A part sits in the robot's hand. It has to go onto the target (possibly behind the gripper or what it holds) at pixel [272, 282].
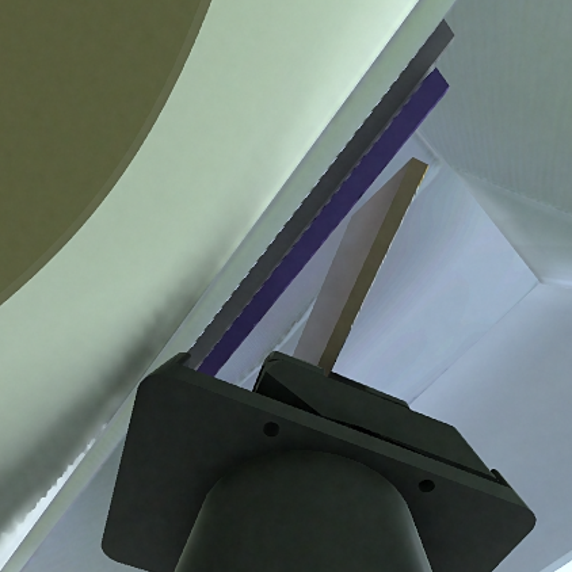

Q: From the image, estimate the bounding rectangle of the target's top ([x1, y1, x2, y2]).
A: [149, 88, 451, 458]

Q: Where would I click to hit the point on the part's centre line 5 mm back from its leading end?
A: (312,346)

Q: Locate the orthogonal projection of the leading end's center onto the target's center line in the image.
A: (323,323)

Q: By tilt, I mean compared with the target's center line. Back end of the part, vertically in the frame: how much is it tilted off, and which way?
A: 16°, up

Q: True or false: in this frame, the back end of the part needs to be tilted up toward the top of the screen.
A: False

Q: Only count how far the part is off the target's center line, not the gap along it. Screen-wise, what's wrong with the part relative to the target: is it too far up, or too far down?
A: It's too far down on the screen.

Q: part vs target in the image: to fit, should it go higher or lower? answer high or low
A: high

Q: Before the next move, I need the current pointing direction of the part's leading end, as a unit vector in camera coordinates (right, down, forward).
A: [-0.93, -0.37, -0.08]

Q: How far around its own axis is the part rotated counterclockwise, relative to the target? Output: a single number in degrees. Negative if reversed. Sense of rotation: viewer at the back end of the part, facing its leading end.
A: 0

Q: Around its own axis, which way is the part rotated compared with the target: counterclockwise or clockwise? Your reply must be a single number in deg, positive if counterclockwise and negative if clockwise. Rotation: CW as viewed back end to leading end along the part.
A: 0

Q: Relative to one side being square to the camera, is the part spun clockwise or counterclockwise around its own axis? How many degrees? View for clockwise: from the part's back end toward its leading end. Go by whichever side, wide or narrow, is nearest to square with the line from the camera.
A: Counterclockwise, 16 deg

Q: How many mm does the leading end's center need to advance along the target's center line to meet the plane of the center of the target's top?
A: 47 mm

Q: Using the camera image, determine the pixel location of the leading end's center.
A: (306,343)

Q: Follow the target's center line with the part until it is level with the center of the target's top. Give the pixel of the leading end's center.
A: (255,304)

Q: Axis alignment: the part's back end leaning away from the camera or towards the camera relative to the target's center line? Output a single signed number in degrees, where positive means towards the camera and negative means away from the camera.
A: 11

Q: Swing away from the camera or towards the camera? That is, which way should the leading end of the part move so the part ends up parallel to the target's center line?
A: Towards

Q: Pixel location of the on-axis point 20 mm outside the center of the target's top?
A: (295,300)

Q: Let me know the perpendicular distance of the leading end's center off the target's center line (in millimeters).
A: 19 mm
